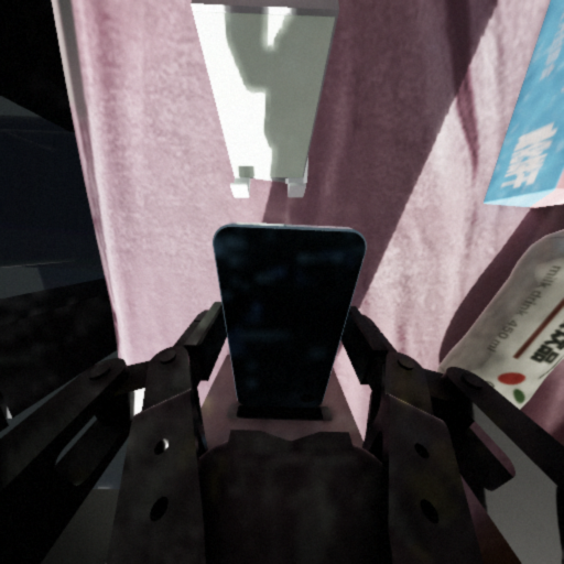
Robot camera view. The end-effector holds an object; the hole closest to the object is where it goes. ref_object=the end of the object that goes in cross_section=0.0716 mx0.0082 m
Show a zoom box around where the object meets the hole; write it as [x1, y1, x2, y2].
[120, 180, 420, 480]
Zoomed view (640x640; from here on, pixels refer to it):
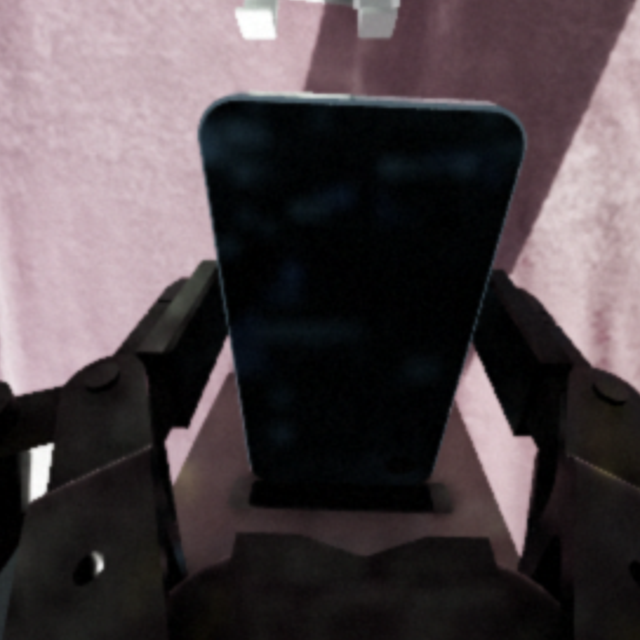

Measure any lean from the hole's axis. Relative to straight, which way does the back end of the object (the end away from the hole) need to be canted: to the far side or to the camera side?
Far side

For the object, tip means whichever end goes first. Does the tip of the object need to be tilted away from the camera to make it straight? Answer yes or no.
no

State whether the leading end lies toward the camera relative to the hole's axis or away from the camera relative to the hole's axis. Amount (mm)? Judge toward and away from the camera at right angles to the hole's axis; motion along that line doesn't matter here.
2 mm away

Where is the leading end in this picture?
(341, 473)

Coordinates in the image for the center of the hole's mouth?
(341, 495)

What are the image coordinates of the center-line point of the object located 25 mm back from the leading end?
(343, 437)

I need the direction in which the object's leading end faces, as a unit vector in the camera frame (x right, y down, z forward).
[-0.04, 0.89, 0.46]

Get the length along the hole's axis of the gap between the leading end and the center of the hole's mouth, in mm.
8

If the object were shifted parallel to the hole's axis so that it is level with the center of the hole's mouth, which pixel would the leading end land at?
(340, 489)
